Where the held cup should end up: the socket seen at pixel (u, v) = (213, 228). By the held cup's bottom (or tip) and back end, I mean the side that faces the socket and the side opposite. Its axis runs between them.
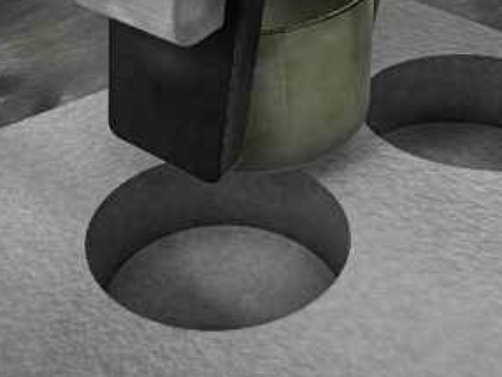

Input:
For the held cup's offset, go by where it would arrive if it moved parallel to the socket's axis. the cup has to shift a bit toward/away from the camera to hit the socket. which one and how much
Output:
toward, 24.7 mm
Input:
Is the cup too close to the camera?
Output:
No.
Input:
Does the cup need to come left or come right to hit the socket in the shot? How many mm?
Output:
Left, 8.3 mm
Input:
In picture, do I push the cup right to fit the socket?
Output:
No
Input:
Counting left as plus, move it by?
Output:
8.3 mm
